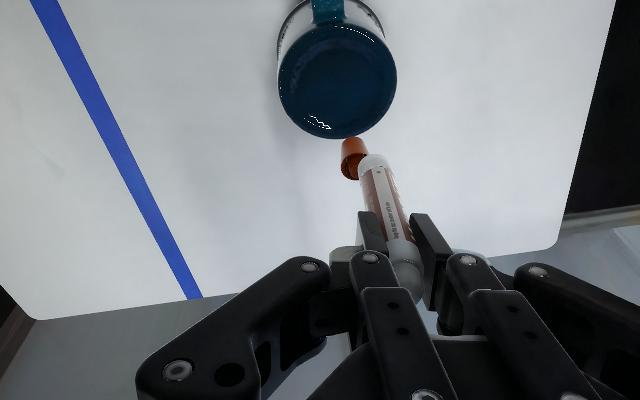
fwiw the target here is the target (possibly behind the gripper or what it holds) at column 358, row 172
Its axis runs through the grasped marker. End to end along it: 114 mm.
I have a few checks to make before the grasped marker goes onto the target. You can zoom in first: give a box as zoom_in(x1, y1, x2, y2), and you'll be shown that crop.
zoom_in(310, 120, 410, 220)
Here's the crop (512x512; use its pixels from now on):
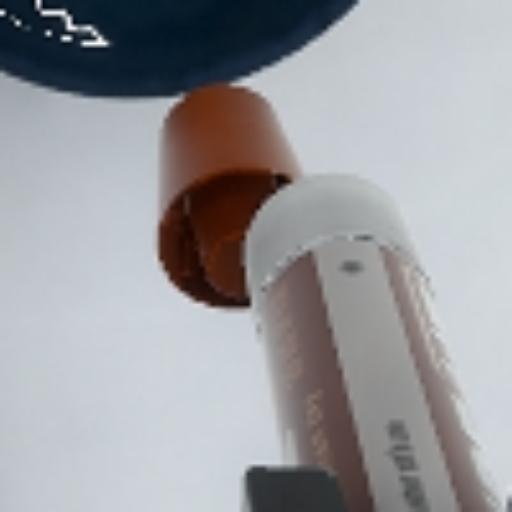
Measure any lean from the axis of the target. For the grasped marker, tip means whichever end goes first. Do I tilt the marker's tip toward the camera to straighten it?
Yes.
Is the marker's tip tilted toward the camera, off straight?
No.
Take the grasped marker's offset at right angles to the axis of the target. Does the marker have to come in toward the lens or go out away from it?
out
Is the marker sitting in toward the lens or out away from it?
in
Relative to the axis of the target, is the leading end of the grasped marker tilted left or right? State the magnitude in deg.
0°
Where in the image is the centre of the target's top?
(246, 268)
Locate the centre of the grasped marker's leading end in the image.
(327, 249)
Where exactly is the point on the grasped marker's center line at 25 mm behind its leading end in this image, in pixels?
(355, 357)
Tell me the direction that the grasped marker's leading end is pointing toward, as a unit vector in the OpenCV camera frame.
[0.01, -0.48, 0.88]
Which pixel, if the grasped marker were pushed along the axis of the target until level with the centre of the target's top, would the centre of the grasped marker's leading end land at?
(324, 237)
